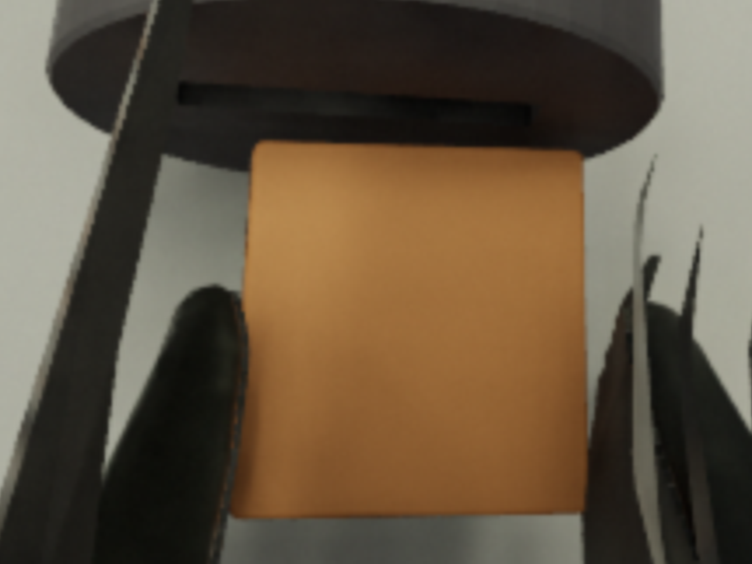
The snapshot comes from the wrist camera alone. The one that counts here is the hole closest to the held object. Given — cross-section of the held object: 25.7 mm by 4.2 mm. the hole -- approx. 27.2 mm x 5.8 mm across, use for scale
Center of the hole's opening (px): [359, 104]
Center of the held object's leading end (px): [418, 149]
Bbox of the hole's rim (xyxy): [175, 81, 542, 126]
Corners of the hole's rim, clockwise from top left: [175, 81], [542, 104], [530, 126], [177, 105]
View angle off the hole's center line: 73 degrees
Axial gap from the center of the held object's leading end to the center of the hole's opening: 2 mm
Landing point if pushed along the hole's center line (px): [419, 127]
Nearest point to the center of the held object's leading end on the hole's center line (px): [357, 127]
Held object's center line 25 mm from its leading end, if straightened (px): [399, 504]

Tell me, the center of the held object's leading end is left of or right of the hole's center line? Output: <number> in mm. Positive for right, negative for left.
5

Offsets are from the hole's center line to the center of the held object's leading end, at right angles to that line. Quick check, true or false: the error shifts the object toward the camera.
False

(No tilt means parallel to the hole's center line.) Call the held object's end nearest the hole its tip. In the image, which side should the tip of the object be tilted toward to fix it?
Right

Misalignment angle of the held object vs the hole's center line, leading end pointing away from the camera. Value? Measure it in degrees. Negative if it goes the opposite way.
-6

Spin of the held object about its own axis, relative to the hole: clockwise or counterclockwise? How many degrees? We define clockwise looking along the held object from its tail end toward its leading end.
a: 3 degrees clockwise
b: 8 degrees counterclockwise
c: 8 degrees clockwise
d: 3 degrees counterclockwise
a
